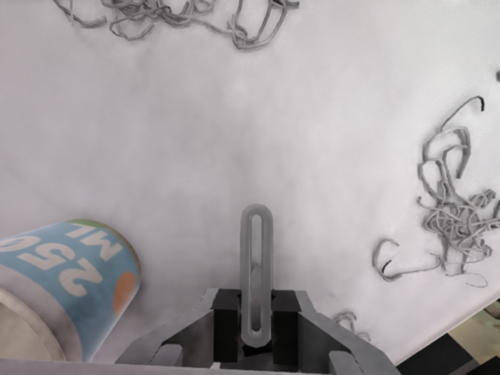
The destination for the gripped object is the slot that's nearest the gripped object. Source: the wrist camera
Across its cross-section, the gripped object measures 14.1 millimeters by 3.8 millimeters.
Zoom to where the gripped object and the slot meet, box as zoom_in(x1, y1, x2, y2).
zoom_in(140, 185, 330, 375)
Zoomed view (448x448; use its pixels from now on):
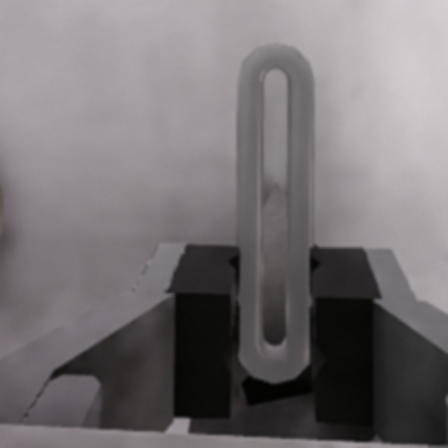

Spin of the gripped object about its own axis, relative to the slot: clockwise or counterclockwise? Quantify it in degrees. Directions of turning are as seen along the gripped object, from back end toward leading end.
1° counterclockwise

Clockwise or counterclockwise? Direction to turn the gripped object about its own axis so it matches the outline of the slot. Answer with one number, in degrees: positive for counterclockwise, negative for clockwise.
-1

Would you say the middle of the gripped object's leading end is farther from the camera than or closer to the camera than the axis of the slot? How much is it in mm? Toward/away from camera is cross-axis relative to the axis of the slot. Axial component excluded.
1.3 mm closer

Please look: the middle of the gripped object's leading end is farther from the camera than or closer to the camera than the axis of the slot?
Closer

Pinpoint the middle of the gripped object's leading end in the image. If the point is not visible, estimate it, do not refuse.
[274, 379]

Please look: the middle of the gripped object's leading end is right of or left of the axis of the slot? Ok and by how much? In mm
0.9 mm left

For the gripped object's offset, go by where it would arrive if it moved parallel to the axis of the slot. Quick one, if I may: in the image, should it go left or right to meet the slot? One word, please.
right

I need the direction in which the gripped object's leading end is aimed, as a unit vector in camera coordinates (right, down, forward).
[-0.01, 1.00, -0.05]

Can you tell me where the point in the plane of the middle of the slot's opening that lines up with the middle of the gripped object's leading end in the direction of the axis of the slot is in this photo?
[279, 392]

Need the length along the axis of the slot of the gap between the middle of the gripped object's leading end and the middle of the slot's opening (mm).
3.2

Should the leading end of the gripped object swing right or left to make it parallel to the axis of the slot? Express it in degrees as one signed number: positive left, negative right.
-19

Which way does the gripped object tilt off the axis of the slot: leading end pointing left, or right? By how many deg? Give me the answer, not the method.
19° left

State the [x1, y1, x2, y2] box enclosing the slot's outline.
[239, 360, 324, 408]

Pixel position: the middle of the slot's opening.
[281, 383]

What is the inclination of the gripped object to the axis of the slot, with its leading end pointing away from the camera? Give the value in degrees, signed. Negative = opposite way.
-9

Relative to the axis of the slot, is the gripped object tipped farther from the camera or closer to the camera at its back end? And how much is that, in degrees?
9° farther

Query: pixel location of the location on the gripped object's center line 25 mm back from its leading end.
[274, 236]
